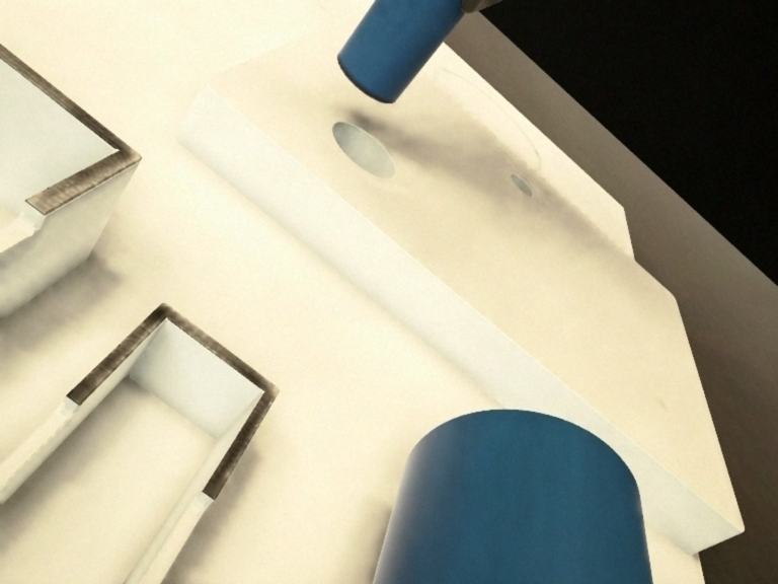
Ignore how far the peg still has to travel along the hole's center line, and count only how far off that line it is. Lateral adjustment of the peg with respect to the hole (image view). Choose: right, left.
Right
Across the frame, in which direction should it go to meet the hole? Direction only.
right
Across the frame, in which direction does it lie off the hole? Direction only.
left
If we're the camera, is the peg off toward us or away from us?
away from us
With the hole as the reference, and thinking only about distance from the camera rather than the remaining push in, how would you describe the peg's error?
Further from the camera than the target
